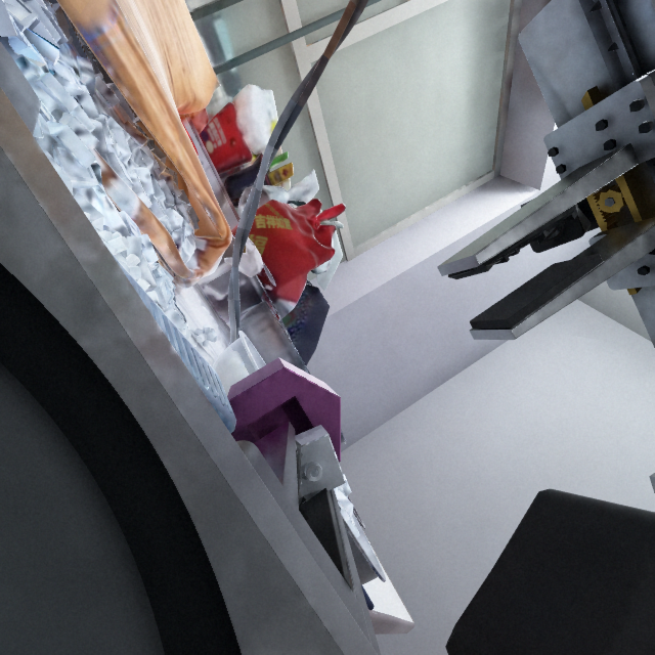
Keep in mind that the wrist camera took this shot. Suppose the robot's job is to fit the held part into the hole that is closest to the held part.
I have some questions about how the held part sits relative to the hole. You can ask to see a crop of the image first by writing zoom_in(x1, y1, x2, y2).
zoom_in(210, 400, 400, 590)
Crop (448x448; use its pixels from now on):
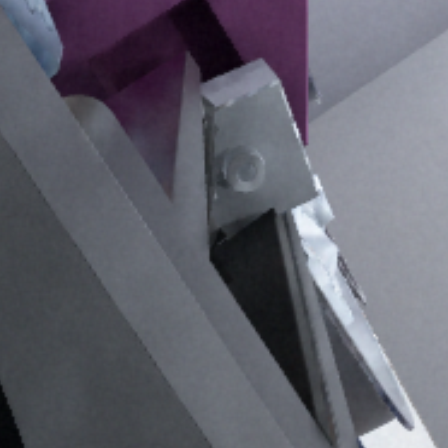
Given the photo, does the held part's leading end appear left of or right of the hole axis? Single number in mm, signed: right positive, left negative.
4.7
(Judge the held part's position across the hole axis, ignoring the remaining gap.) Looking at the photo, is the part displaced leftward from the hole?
No
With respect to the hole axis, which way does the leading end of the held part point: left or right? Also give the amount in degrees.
left, 2°
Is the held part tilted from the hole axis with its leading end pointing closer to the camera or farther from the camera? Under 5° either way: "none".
none
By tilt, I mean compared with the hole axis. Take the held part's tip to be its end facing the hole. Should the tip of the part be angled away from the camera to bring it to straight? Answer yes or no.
no
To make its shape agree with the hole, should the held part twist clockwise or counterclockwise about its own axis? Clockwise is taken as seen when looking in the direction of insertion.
counterclockwise
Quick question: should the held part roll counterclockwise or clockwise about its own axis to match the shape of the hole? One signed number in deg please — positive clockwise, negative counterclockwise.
-10
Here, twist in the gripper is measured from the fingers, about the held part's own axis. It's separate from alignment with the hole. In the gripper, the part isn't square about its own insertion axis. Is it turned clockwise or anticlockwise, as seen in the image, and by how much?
clockwise, 12°
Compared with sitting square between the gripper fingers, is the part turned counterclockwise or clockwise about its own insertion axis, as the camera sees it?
Clockwise
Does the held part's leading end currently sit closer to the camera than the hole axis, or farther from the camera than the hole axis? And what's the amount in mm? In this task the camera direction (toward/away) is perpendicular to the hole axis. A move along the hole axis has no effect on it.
farther, 10.0 mm
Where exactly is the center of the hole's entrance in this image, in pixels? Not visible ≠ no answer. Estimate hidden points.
[177, 78]
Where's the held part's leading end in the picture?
[227, 133]
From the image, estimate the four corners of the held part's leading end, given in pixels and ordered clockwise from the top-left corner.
[153, 104], [261, 57], [299, 162], [193, 212]
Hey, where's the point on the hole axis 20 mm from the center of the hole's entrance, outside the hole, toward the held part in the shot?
[189, 126]
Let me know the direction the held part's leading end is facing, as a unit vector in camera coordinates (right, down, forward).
[-0.22, 0.02, 0.98]
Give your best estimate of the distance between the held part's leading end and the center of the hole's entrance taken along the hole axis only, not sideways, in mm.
2.8 mm
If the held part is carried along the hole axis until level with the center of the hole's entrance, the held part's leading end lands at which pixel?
[224, 127]
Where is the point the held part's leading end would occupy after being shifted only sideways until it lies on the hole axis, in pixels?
[178, 84]
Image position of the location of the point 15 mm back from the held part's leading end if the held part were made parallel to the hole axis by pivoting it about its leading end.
[243, 175]
